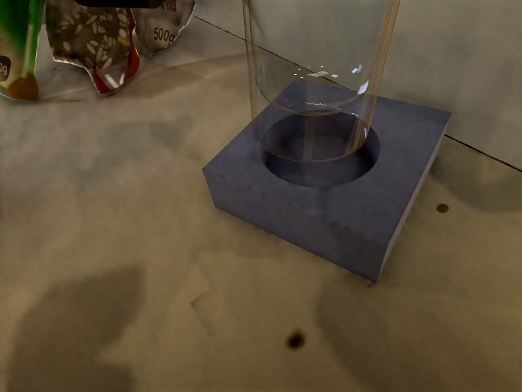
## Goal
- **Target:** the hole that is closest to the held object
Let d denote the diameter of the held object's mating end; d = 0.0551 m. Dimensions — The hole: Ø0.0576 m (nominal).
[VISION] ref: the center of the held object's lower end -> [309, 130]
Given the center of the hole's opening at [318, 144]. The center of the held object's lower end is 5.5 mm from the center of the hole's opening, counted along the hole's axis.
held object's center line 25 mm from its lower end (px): [312, 80]
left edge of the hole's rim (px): [260, 145]
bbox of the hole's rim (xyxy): [259, 110, 380, 187]
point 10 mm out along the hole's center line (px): [318, 127]
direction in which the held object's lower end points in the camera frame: [0.03, 0.73, 0.68]
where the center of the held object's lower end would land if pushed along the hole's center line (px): [309, 139]

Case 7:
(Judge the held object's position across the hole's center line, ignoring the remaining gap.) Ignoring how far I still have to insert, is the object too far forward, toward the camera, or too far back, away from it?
It's too far back.

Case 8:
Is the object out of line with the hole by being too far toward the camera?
No

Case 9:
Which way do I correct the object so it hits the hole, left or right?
right

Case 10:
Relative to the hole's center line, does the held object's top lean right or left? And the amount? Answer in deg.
4 degrees right

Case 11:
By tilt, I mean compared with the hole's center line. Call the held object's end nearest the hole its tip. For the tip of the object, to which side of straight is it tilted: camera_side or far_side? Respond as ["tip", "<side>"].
["tip", "camera_side"]
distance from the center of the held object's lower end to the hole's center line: 5.9 mm
